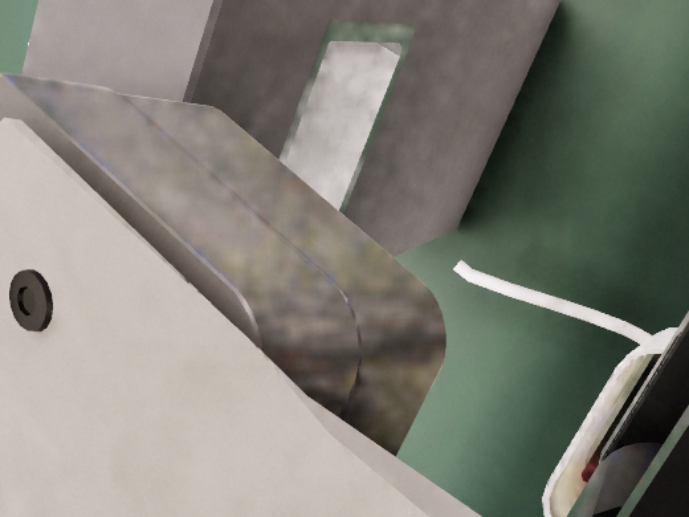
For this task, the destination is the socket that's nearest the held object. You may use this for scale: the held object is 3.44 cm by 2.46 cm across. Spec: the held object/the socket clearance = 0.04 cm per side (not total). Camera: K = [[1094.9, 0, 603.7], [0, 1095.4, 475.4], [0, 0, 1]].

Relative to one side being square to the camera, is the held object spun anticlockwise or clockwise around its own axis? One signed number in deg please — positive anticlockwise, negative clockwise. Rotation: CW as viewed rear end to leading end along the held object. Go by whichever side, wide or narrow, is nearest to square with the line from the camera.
17
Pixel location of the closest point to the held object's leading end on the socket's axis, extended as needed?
[641, 336]
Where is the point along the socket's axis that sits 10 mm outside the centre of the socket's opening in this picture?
[384, 178]
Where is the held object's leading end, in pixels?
[597, 408]
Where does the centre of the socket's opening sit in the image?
[330, 145]
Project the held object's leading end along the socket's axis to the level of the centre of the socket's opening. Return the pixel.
[288, 216]
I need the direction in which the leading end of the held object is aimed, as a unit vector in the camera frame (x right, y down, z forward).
[-0.85, -0.53, 0.02]
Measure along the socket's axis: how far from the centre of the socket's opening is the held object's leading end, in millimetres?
57.8 mm
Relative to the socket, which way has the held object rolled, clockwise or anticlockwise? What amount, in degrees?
Clockwise, 7 degrees
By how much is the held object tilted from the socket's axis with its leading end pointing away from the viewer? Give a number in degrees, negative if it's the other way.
-1
